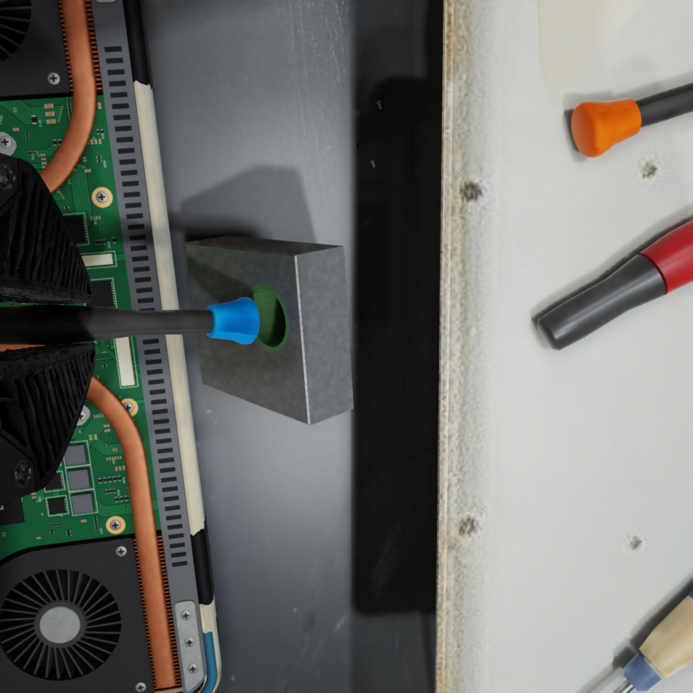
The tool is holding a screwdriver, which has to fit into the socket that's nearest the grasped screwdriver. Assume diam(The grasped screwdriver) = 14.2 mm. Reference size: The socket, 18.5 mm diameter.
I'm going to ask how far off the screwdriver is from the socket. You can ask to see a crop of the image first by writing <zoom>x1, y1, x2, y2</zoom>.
<zoom>120, 190, 400, 470</zoom>
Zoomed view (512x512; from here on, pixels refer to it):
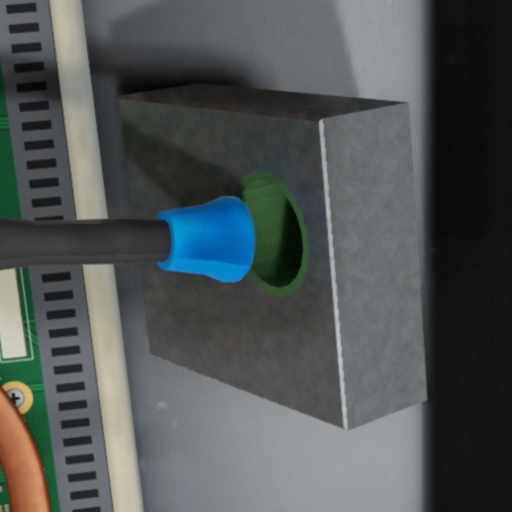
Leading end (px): [239, 238]
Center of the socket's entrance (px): [268, 234]
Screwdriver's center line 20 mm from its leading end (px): [124, 241]
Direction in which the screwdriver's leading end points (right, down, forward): [0.85, -0.04, 0.53]
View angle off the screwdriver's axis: 65.5 degrees
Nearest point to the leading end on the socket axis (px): [245, 240]
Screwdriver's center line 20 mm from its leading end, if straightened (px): [135, 264]
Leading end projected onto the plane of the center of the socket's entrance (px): [263, 233]
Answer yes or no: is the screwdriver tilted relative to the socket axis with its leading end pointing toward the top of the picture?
No
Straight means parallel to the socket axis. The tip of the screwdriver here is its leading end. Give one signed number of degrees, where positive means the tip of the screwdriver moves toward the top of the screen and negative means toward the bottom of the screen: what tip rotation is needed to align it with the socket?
11.8
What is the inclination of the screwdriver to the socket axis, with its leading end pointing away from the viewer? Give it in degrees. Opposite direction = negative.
-7.6
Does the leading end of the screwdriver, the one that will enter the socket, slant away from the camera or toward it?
toward
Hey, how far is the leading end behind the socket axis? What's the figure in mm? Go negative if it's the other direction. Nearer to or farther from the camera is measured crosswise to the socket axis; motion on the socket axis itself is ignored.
1.6
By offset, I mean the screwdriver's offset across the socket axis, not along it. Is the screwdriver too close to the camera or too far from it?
Too far
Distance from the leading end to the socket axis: 1.6 mm
